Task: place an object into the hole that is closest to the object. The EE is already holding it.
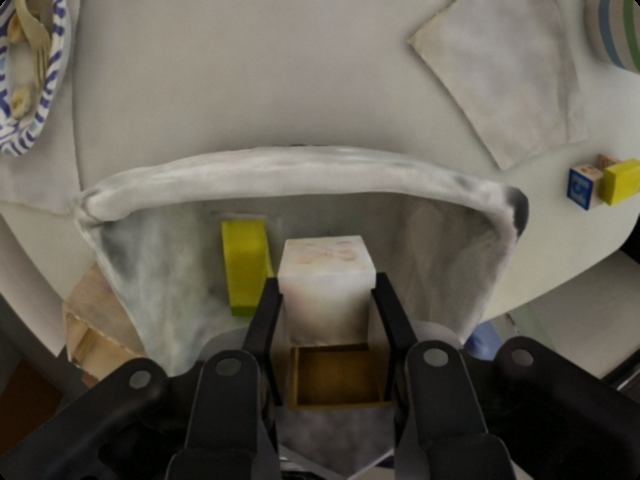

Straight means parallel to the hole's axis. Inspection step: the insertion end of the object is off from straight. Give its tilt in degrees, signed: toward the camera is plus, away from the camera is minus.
11°

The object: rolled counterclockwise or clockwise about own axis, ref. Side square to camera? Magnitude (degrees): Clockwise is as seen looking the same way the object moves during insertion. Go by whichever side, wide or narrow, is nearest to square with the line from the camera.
Counterclockwise, 1°

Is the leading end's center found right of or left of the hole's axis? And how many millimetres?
Left, 5.6 mm

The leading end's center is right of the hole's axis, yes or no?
No

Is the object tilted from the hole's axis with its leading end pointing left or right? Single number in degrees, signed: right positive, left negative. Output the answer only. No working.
4

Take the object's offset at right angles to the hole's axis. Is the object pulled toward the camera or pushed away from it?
pushed

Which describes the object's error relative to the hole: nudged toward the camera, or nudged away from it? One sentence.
It's nudged away from the camera.
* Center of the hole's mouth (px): (339, 364)
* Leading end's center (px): (328, 320)
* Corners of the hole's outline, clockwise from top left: (296, 330), (376, 328), (391, 400), (293, 405)
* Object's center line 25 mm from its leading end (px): (325, 261)
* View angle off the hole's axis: 31°
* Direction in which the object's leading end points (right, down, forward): [0.05, 0.93, 0.37]
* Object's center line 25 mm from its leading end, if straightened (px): (330, 269)
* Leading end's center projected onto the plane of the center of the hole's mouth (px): (327, 339)
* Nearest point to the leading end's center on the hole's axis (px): (341, 346)
